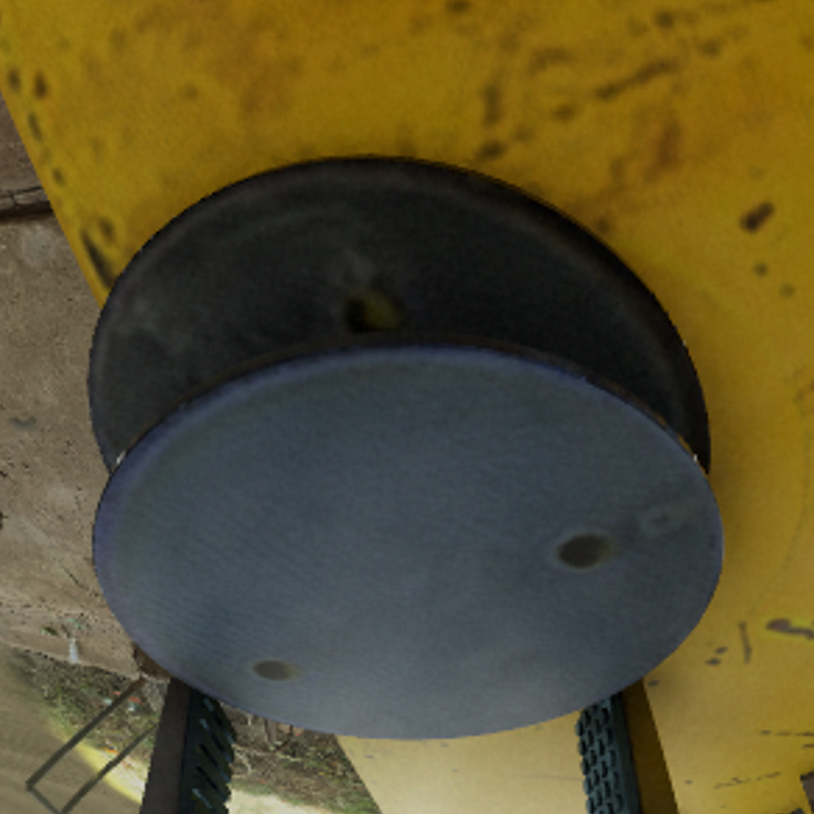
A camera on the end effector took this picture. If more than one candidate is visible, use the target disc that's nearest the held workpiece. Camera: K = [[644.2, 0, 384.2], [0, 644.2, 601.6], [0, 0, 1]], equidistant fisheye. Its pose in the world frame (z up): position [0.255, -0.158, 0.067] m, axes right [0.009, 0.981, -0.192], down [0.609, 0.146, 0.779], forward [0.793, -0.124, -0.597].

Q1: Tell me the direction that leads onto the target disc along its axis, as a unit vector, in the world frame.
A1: [0.00, 0.00, -1.00]
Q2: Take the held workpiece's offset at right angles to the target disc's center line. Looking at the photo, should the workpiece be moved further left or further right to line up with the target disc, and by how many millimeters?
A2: Further left, 8.1 mm
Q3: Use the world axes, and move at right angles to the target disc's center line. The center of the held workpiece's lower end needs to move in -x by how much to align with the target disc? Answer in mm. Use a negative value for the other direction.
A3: 13.0
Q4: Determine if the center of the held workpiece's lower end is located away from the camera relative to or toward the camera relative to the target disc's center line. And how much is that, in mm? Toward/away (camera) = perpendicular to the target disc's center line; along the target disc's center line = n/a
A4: 11.9 mm away
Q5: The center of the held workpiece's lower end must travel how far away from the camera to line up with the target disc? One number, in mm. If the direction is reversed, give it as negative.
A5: -11.9
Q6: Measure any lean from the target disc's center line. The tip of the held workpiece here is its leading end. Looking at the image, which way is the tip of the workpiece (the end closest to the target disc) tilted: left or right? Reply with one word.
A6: left
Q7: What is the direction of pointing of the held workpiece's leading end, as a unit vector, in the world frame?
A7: [-0.05, -0.17, -0.98]
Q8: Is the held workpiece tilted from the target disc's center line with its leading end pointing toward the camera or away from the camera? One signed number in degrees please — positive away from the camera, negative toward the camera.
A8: -1
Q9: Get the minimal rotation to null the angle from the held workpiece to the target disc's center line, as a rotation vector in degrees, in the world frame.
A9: [10, -3, 0]
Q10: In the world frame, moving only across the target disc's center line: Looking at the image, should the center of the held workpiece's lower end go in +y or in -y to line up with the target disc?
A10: -y
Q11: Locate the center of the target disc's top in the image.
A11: (377, 486)
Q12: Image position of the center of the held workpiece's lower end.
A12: (407, 606)
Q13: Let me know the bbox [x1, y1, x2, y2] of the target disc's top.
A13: [87, 156, 712, 666]
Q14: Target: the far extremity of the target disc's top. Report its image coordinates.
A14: (344, 654)
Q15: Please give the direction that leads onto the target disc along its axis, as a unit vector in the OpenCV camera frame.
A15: [0.19, -0.78, 0.60]
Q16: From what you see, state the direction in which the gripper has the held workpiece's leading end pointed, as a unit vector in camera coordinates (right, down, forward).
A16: [0.02, -0.82, 0.57]
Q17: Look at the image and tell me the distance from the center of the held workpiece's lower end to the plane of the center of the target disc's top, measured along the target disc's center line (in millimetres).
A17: 9.5
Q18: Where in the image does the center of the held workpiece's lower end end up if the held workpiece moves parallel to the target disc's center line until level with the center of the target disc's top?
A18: (418, 556)
